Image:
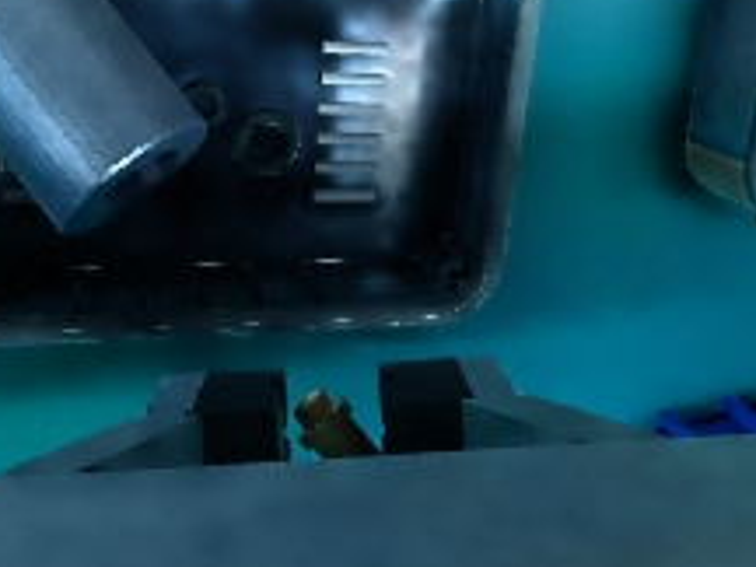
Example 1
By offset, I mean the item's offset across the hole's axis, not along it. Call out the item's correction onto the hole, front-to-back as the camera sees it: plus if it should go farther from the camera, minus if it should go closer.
-5 mm

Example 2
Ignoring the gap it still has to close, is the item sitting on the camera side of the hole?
No

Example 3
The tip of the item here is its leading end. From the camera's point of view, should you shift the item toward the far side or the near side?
The near side
